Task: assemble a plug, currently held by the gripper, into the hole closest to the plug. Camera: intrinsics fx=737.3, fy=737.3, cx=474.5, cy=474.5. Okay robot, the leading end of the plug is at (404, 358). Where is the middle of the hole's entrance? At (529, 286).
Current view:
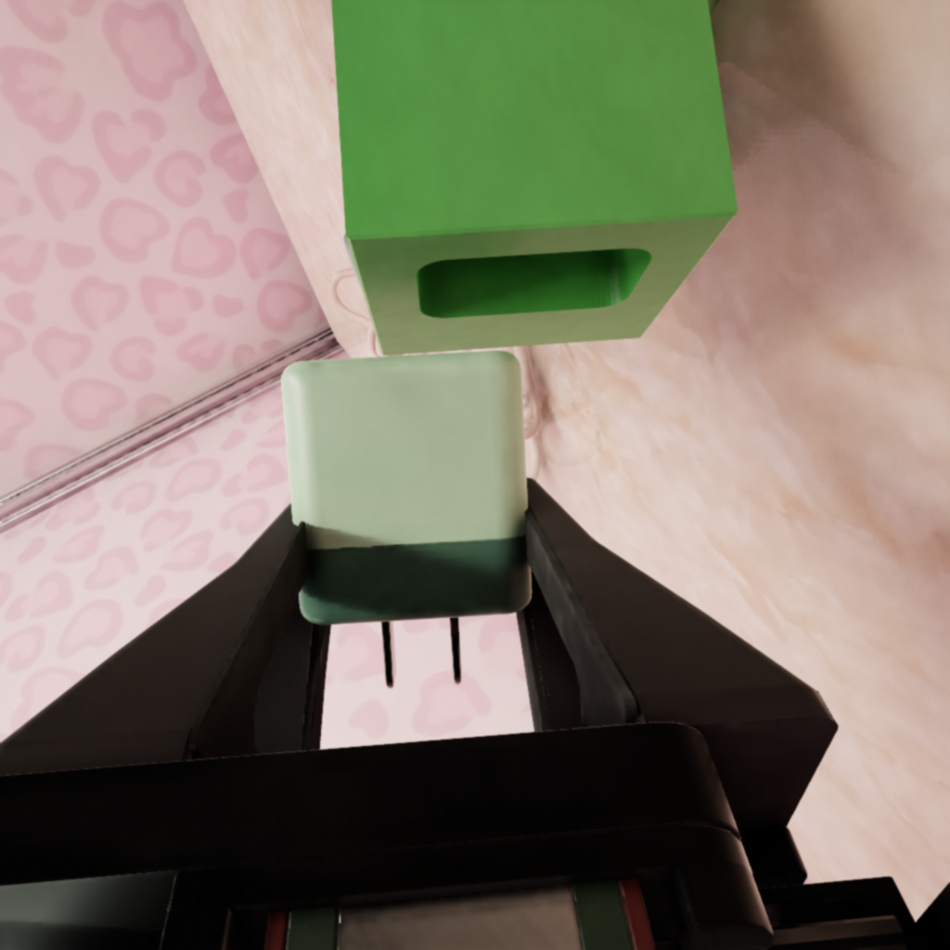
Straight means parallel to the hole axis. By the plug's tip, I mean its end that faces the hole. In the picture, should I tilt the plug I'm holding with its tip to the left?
Yes

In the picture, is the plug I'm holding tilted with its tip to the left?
No

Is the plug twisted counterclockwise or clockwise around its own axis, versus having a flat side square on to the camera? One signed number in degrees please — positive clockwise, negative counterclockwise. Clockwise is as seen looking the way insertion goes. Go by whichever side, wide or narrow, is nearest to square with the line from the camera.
-4

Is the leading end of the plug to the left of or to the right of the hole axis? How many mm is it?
Left, 24 mm

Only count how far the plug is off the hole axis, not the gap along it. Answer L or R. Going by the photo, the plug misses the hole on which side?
L

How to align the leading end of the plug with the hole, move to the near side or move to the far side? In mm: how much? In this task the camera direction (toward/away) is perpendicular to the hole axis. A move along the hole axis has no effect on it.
Far side, 4 mm

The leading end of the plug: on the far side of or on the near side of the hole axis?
Near side

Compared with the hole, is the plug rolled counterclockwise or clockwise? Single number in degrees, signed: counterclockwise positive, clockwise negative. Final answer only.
2

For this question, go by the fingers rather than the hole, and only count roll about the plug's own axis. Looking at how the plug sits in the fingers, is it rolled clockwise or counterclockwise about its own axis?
Counterclockwise

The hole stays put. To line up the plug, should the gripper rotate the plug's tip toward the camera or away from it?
Rotate the tip 15° away from the camera.

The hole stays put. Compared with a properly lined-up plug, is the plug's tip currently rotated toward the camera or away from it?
The tip is rotated 15° toward the camera.
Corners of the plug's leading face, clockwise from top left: (276, 361), (519, 348), (508, 355), (307, 366)
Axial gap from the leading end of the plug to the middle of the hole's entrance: 13 mm
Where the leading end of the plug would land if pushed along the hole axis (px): (399, 289)
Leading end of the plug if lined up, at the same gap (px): (536, 353)
